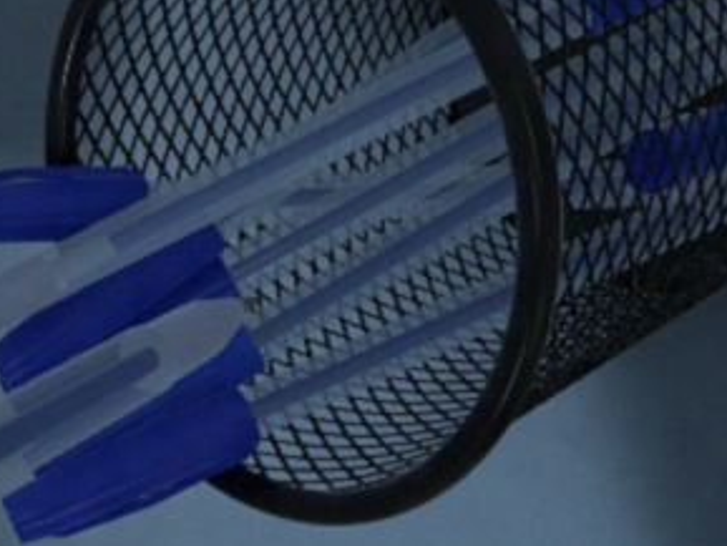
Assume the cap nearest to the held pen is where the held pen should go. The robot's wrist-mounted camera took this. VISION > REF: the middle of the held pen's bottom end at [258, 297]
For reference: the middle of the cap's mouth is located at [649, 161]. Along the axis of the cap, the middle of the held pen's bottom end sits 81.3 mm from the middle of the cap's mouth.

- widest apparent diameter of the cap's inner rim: 53 px
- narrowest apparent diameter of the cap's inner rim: 48 px
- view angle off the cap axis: 32°
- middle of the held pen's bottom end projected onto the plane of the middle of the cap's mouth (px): [644, 160]
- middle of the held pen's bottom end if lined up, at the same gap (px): [262, 299]

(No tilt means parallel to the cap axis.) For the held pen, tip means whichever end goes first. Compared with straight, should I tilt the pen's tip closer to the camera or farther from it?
Closer to the camera.

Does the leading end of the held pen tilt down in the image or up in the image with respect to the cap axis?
up
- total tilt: 16°
